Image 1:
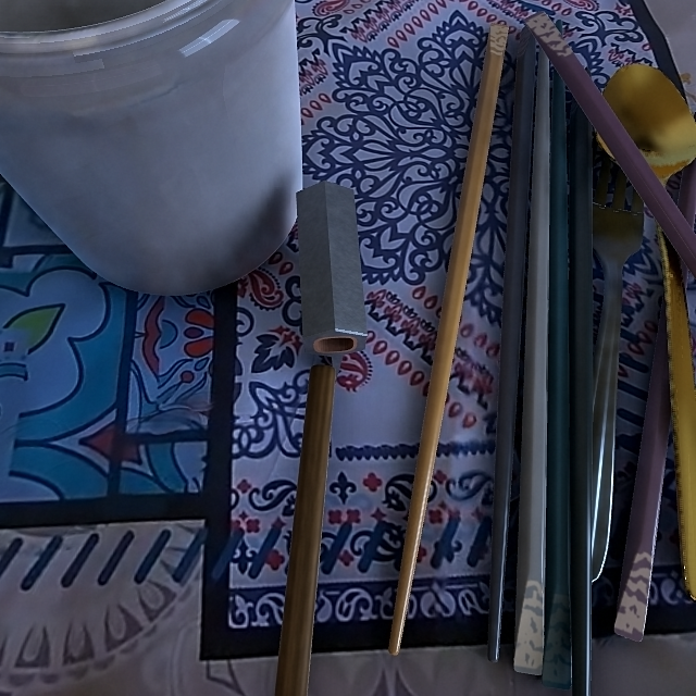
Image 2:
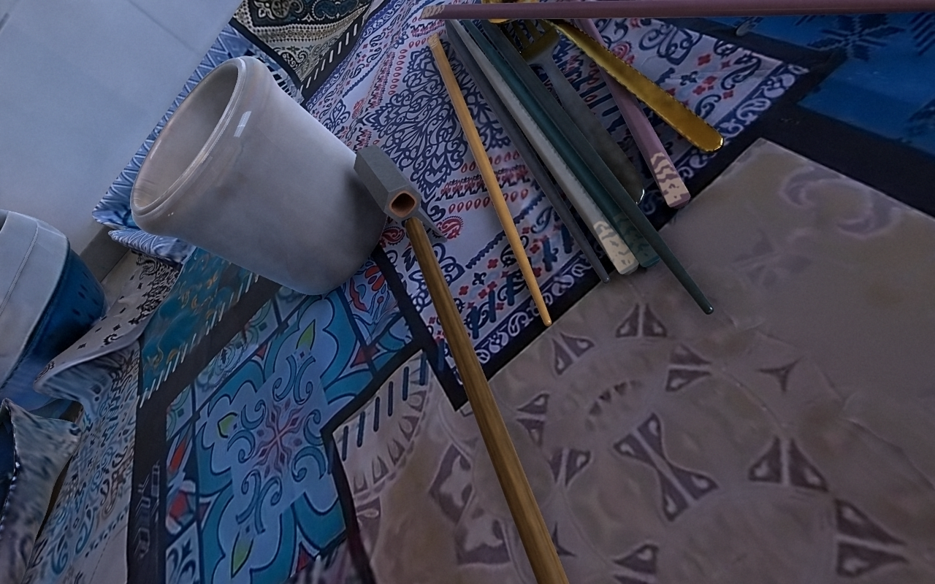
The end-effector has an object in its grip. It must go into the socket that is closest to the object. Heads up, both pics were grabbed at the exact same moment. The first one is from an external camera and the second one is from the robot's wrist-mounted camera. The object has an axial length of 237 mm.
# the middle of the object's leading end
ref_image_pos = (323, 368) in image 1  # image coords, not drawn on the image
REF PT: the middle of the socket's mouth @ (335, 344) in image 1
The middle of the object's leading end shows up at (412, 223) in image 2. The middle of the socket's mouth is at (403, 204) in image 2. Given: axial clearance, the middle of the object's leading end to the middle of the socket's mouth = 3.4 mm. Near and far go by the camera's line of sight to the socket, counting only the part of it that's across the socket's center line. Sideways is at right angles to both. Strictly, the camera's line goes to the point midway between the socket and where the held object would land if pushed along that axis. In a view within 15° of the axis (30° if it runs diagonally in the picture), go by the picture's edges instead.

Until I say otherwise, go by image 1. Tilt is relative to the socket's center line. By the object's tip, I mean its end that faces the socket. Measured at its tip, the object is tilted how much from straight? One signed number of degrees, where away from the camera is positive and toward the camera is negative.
+4°

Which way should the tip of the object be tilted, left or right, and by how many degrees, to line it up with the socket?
Left, 8 degrees

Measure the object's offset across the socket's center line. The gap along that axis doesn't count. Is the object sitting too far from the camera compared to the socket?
Yes

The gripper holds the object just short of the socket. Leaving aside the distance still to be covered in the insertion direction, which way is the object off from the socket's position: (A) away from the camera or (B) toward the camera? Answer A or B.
A
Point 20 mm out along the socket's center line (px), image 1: (340, 419)
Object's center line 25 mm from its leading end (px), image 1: (314, 458)
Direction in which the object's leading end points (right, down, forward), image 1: [0.07, -0.90, 0.43]
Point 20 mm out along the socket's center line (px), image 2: (420, 227)
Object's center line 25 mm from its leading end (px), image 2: (426, 257)
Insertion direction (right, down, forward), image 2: [-0.45, -0.60, 0.66]
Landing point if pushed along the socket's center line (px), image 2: (410, 219)
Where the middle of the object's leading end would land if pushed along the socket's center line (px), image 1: (322, 357)
